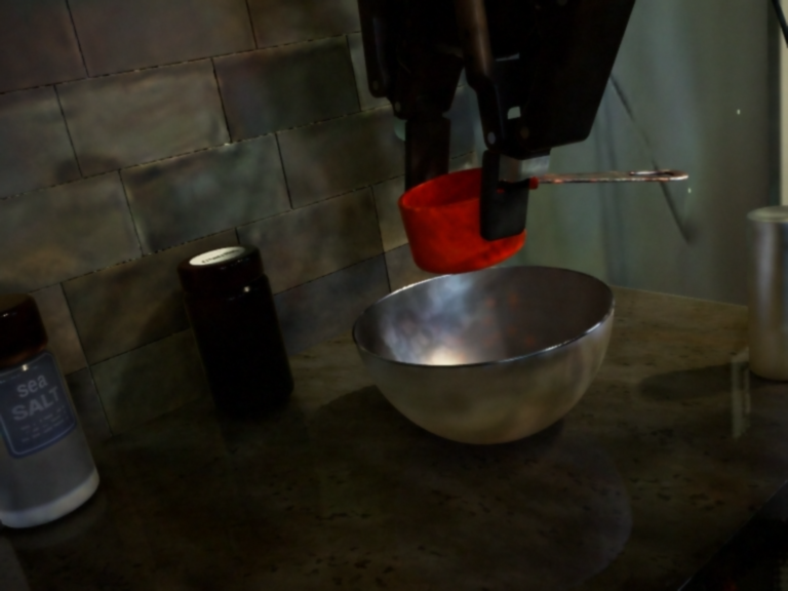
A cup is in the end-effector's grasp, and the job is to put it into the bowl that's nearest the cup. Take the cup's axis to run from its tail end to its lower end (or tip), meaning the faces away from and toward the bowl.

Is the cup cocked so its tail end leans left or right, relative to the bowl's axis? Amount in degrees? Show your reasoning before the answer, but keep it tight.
Lower end at [470, 252]
30 mm back along its center line: [456, 191]
If it were straight, that would be at [461, 188]
The difference has a component of 5.4 px left
At about 2.27 px/mm, that's 5.4 / 2.27 = 2.4 mm
Its tail end leans asin(2.4 / 30) = 5° that way, so its lower end points right
So: 5 degrees left
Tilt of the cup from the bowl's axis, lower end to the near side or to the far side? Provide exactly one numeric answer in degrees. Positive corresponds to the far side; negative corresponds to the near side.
4
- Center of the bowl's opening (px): [479, 308]
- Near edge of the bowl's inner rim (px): [487, 361]
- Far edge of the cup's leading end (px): [467, 235]
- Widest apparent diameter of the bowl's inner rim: 258 px
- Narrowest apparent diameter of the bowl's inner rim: 92 px
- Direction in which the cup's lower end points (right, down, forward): [0.26, 0.89, 0.38]
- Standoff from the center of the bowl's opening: 27.4 mm
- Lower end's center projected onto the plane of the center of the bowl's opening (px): [478, 308]
